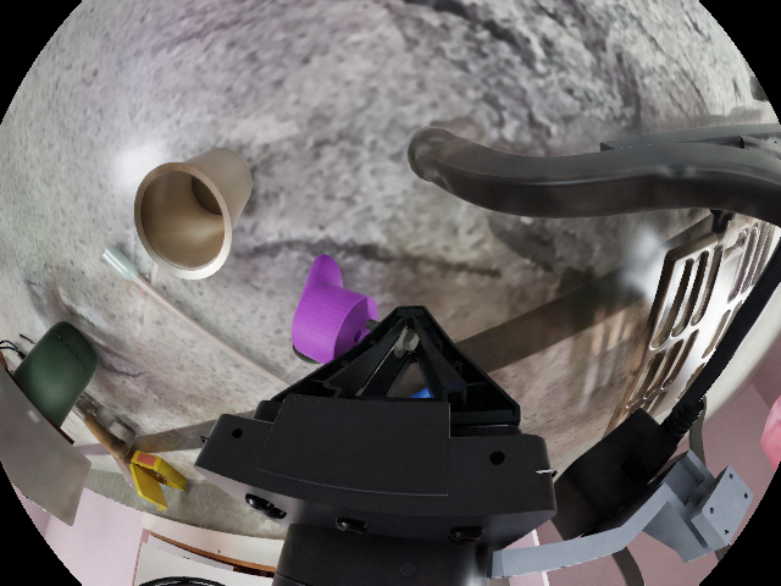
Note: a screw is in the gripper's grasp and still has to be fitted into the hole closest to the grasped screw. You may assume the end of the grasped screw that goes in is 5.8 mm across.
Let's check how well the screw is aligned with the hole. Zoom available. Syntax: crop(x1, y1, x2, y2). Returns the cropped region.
crop(310, 260, 440, 390)
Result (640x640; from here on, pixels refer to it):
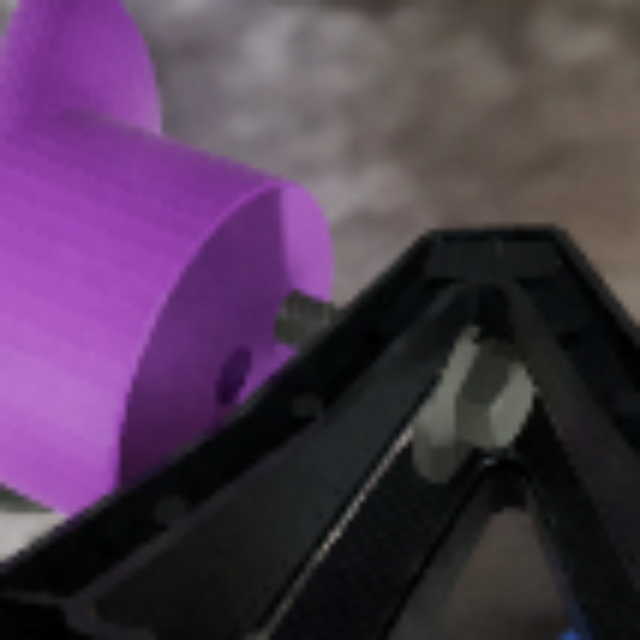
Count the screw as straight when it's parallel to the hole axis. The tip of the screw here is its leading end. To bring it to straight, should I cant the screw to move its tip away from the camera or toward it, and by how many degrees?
Tip toward the camera, 5°
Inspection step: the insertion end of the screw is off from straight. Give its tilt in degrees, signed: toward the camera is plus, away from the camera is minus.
-5°
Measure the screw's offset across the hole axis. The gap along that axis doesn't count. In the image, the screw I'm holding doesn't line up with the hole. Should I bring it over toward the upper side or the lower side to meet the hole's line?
lower
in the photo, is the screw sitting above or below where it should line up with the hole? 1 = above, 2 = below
1
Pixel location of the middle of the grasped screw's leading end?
(284, 314)
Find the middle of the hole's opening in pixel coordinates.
(234, 376)
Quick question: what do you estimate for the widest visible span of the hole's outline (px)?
64
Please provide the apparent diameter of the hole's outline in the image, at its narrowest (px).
27
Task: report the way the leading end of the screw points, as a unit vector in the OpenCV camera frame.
[-0.85, -0.27, 0.45]
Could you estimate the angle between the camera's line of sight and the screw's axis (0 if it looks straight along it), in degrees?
61
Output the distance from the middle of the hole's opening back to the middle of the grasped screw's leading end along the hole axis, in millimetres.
2.8
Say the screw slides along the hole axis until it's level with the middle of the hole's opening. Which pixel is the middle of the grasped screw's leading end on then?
(260, 305)
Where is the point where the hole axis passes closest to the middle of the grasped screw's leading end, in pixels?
(256, 385)
